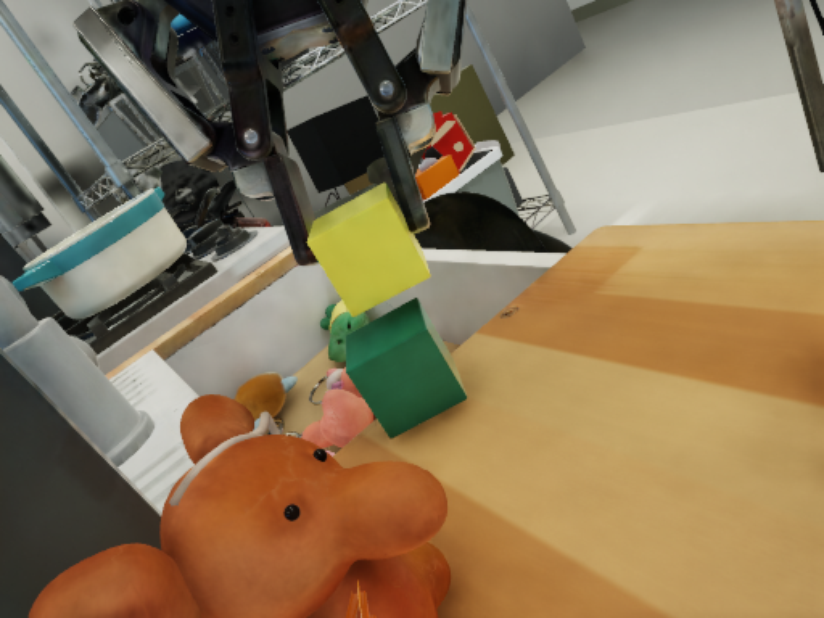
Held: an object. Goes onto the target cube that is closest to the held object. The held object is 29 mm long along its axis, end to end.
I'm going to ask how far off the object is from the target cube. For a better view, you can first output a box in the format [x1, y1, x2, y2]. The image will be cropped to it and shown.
[250, 110, 540, 400]
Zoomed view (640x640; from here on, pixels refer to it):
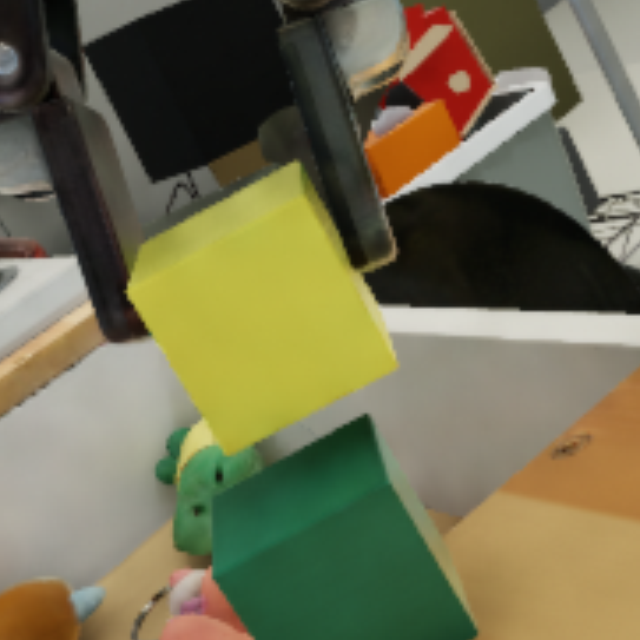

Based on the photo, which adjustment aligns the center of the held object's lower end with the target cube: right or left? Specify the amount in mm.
11 mm left

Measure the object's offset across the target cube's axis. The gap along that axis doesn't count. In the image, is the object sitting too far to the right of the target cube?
Yes

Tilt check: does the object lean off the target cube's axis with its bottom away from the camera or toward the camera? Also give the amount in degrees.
1° toward

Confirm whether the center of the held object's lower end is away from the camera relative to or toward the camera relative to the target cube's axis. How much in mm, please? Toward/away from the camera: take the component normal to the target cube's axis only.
14 mm away

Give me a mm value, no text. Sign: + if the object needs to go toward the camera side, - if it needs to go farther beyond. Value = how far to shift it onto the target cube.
14

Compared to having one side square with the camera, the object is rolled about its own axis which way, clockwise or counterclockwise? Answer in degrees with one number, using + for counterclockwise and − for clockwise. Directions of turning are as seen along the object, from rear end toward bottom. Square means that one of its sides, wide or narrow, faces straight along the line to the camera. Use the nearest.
-7

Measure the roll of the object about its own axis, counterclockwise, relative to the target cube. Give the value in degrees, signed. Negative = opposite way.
-1

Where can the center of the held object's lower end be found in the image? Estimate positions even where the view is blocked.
(309, 383)

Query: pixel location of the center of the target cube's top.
(293, 489)

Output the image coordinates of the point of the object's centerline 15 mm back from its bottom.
(262, 302)

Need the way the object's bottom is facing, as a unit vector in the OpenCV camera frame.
[0.46, 0.82, 0.34]

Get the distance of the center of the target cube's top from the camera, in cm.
21.9 cm

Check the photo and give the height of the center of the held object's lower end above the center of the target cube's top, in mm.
8

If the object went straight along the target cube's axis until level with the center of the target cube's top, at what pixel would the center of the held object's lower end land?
(334, 426)

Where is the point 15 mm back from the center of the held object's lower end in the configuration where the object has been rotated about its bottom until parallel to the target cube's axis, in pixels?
(261, 303)
